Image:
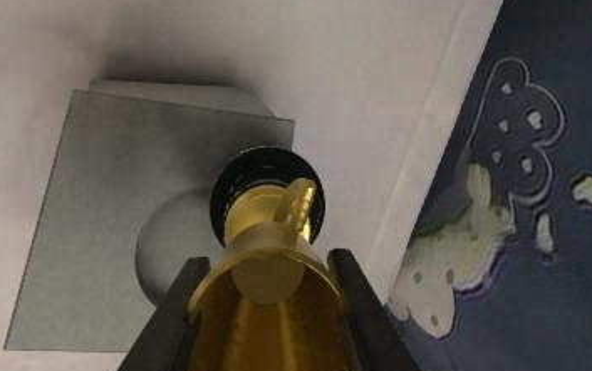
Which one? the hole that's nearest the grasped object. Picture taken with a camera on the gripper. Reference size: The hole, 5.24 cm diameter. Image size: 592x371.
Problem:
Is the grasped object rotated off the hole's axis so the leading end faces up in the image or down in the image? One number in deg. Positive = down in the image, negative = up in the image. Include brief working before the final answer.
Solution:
Leading end at [267, 205]
50 mm back along its center line: [268, 249]
If it were straight, that would be at [297, 228]
The difference has a component of 19.9 px down in the image
At about 3.7 px/mm, that's 19.9 / 3.7 = 5.4 mm
Its rear end leans asin(5.4 / 50) = 6° that way, so its leading end points up in the image
Answer: -6
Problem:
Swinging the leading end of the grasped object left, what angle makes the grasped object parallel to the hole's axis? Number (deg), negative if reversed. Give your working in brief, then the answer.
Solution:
Leading end at [267, 205]
50 mm back along its center line: [268, 249]
If it were straight, that would be at [297, 228]
The difference has a component of 28.8 px left
At about 3.32 px/mm, that's 28.8 / 3.32 = 8.7 mm
Its rear end leans asin(8.7 / 50) = 10° that way, so its leading end points right
Answer: 10
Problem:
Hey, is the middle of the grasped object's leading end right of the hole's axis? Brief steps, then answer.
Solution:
Leading end at [267, 205], hole at [197, 250]
Gap along the axis ≈ 21.4 mm
Pushed straight in, it lands at [259, 198]
Its miss has a component of 59.9 px right
Scale that way ≈ 2.22 px/mm
Offset = 59.9 / 2.22 = 27.0 mm
Answer: yes
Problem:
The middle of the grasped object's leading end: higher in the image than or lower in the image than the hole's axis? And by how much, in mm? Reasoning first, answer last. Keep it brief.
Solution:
Leading end at [267, 205], hole at [197, 250]
Gap along the axis ≈ 21.4 mm
Pushed straight in, it lands at [259, 198]
Its miss has a component of 48.8 px up in the image
Scale that way ≈ 2.38 px/mm
Offset = 48.8 / 2.38 = 20.5 mm
Answer: 20.5 mm higher
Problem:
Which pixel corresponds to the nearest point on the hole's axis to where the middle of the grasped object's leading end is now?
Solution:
[198, 263]
